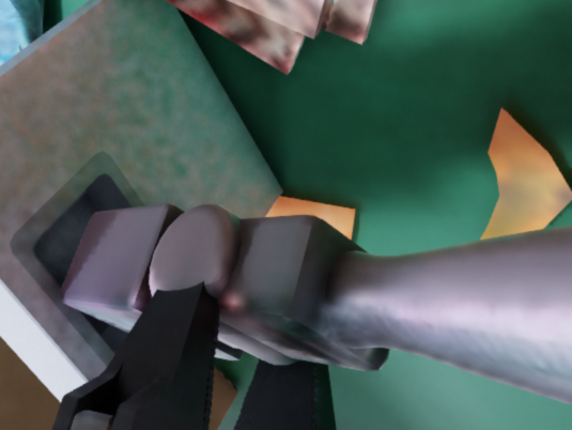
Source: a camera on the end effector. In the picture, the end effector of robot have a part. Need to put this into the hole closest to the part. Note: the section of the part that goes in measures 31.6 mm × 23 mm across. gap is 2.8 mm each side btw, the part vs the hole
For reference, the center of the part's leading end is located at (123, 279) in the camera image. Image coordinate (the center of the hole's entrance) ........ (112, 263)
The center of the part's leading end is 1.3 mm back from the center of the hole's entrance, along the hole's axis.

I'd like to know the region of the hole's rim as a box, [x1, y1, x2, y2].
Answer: [28, 169, 181, 359]

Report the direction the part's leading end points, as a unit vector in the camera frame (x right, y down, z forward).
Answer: [-0.60, 0.10, 0.80]

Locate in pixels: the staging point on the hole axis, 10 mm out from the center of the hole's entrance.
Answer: (137, 263)

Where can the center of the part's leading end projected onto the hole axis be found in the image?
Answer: (115, 263)

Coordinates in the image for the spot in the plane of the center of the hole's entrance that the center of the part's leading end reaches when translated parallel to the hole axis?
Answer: (120, 279)

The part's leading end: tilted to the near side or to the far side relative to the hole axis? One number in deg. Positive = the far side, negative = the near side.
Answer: 4.4

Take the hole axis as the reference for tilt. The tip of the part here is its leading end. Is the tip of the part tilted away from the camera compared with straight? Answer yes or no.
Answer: yes

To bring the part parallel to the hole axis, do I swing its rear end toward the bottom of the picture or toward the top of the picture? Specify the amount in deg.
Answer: 0.3 deg up

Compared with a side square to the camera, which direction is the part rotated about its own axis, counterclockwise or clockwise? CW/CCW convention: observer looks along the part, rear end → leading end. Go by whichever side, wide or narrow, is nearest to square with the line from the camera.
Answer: clockwise

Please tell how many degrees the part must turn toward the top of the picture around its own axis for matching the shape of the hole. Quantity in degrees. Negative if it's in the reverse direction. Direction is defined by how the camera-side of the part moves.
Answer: 22.3

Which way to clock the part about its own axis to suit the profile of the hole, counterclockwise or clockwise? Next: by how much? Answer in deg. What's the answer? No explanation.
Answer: 22.3 deg clockwise

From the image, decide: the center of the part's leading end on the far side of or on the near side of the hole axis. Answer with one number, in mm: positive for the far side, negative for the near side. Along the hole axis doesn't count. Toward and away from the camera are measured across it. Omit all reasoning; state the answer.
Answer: 2.7

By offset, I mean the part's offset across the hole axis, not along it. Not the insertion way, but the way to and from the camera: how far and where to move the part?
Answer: 2.7 mm closer to the camera

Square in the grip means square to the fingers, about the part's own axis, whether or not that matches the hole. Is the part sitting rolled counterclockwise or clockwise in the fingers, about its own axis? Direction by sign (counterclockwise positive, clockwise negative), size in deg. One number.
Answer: 0.2
